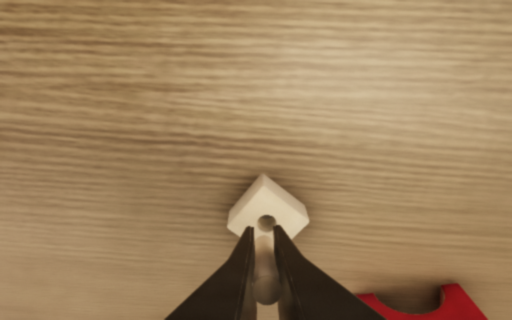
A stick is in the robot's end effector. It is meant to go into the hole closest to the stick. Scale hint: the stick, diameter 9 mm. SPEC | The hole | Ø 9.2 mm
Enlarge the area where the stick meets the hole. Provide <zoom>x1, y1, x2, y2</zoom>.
<zoom>190, 200, 310, 320</zoom>
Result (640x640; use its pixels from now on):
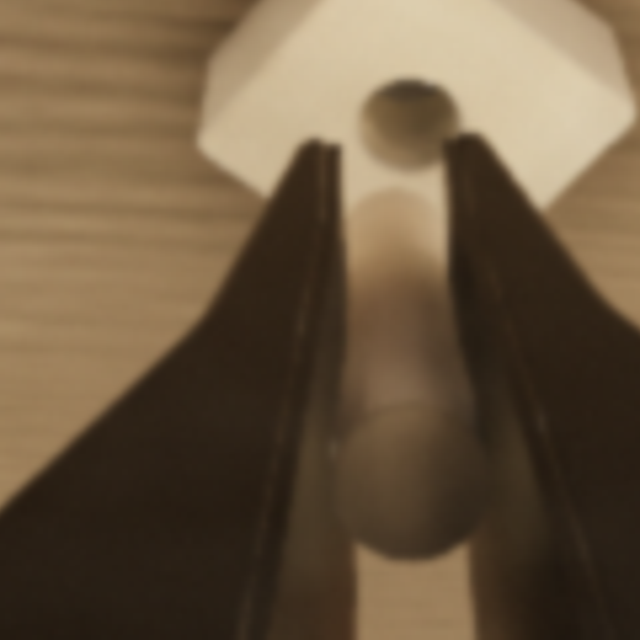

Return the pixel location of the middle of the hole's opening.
[409, 128]

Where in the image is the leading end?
[394, 240]

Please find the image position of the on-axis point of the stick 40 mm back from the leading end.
[406, 423]

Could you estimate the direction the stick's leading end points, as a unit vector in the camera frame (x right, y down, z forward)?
[0.01, -0.02, 1.00]

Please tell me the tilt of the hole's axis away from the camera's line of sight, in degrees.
31 degrees

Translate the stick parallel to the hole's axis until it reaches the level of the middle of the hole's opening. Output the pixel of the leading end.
[389, 131]

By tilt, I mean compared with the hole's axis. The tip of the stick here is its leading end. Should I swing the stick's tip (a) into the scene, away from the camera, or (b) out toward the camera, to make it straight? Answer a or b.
b

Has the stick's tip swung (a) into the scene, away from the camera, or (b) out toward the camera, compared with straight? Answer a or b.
a

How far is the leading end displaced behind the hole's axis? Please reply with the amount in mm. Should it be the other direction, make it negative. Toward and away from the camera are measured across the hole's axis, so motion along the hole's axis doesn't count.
0

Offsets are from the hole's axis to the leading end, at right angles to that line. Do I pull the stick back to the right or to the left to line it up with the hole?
right

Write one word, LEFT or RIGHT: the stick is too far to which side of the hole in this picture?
LEFT

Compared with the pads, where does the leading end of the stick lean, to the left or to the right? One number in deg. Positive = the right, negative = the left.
0
